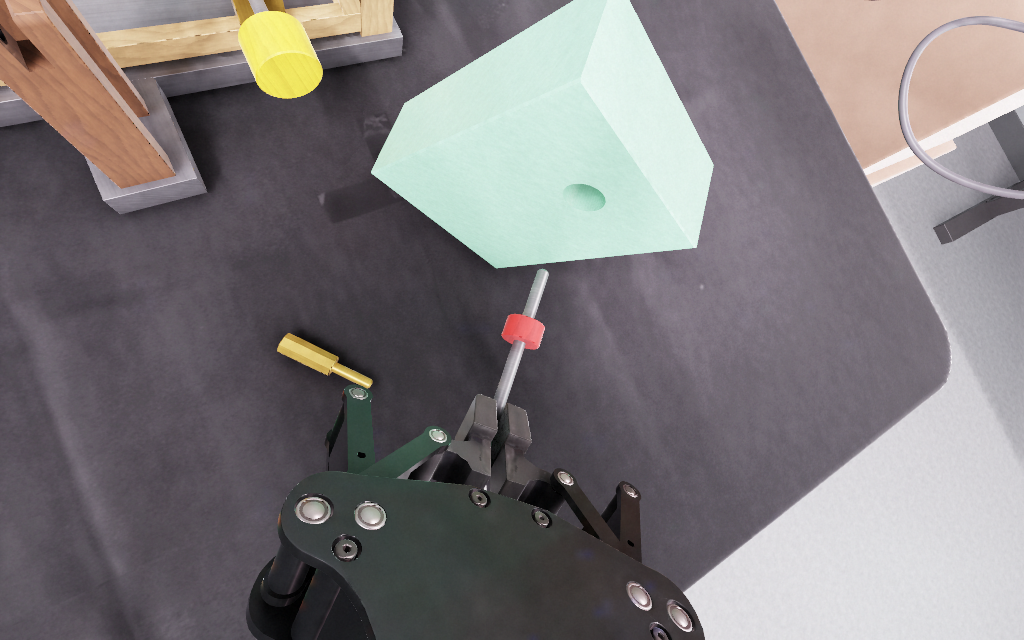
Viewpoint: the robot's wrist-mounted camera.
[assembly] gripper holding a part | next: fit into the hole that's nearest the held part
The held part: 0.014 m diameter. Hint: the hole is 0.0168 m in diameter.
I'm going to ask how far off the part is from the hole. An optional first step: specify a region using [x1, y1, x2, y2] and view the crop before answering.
[400, 120, 730, 450]
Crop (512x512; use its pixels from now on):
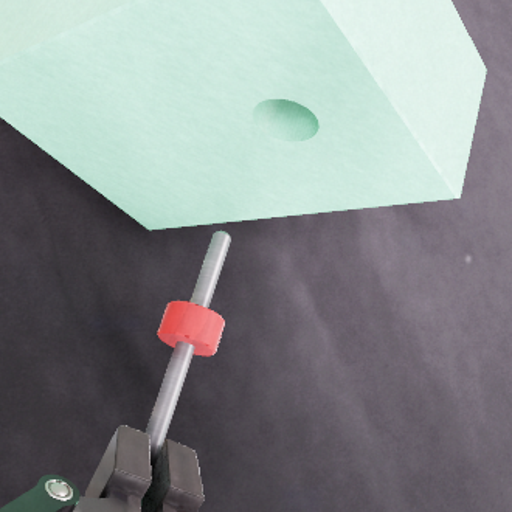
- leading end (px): (223, 233)
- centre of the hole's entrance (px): (285, 121)
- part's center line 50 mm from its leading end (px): (156, 432)
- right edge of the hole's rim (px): (318, 130)
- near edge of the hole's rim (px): (292, 100)
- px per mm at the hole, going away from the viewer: 2.4
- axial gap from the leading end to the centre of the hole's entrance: 31.8 mm
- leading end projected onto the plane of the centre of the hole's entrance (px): (258, 124)

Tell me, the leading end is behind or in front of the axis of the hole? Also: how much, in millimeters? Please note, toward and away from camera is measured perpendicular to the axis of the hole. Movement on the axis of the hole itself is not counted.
behind, 4.6 mm

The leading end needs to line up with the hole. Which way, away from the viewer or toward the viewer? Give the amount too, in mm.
toward, 4.6 mm

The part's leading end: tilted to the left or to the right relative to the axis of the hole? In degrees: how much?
right, 1°
